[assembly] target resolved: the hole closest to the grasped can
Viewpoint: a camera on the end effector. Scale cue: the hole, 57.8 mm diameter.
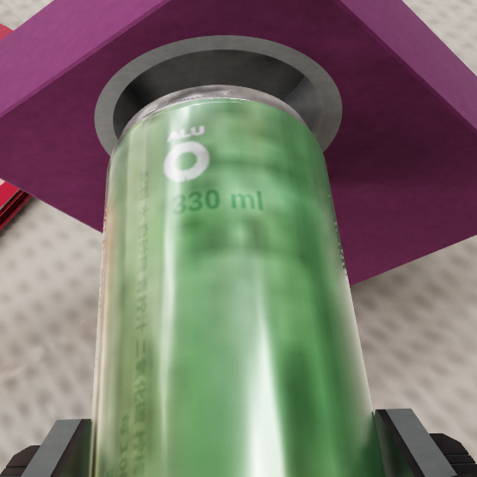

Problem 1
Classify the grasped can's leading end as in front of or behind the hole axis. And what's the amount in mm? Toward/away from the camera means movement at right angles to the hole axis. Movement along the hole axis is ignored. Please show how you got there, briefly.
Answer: Leading end at (214,150), hole at (217,122)
Gap along the axis ≈ 12.4 mm
Pushed straight in, it lands at (212,113)
Its miss has a component of 8.9 px toward the viewer
Scale that way ≈ 2.32 px/mm
Offset = 8.9 / 2.32 = 3.8 mm
Answer: in front, 3.8 mm

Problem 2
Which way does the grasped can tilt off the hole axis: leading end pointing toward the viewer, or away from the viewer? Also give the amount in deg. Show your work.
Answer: Leading end at (214,150)
50 mm back along its center line: (225,329)
If it were straight, that would be at (225,335)
The difference has a component of 5.3 px toward the viewer
At about 2.07 px/mm, that's 5.3 / 2.07 = 2.6 mm
Its tail end leans asin(2.6 / 50) = 3° that way, so its leading end points away from the viewer
Answer: away, 3°

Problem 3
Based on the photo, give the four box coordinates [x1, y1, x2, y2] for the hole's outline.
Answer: [112, 49, 323, 183]

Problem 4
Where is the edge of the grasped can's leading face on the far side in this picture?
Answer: (218,208)

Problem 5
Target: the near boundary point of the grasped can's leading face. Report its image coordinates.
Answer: (209,82)

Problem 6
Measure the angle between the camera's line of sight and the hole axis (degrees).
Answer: 51°
